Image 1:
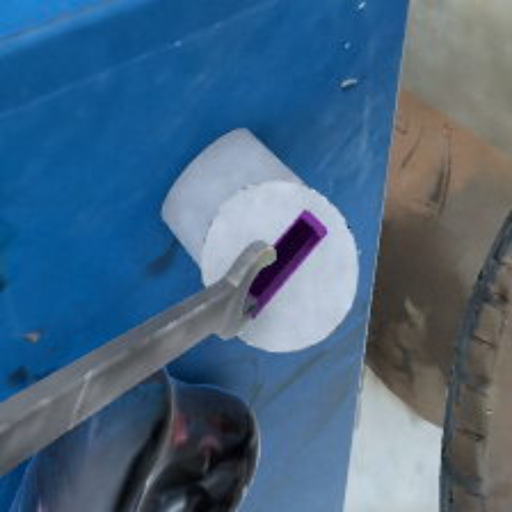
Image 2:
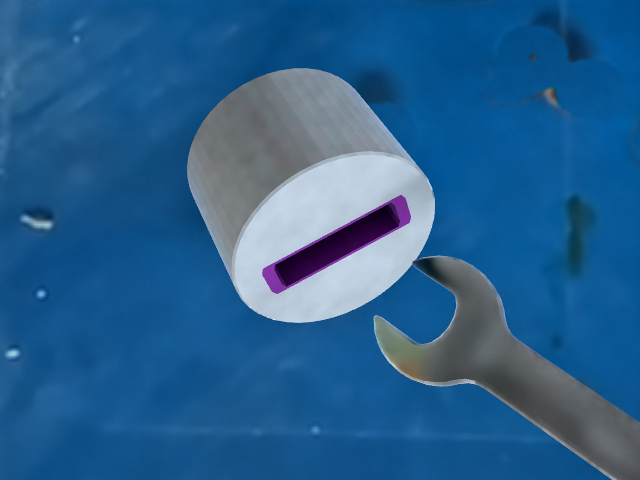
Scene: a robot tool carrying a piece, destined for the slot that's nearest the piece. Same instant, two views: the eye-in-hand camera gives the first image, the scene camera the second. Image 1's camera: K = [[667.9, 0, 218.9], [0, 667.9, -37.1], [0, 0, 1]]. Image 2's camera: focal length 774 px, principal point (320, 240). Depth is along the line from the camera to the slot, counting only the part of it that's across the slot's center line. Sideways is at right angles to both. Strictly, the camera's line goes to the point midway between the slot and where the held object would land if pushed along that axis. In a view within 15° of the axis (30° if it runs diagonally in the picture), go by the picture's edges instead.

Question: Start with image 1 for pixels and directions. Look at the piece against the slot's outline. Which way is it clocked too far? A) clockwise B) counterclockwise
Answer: B
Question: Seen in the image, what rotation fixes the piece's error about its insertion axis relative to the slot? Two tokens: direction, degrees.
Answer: clockwise 18
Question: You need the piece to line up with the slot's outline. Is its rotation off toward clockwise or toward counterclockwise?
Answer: It's off toward counterclockwise.
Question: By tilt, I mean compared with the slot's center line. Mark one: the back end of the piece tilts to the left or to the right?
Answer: left
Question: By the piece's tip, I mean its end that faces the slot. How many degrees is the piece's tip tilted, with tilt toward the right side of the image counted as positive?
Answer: 25°
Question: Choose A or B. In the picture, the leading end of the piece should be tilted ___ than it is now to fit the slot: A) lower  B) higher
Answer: A
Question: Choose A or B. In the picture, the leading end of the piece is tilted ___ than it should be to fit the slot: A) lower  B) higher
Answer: B
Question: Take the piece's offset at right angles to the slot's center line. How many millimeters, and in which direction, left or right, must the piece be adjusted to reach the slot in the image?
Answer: 5.9 mm, right
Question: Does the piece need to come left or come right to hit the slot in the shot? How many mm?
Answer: Right, 5.9 mm
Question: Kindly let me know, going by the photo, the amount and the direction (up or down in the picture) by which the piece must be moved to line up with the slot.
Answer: Up, 2.4 mm
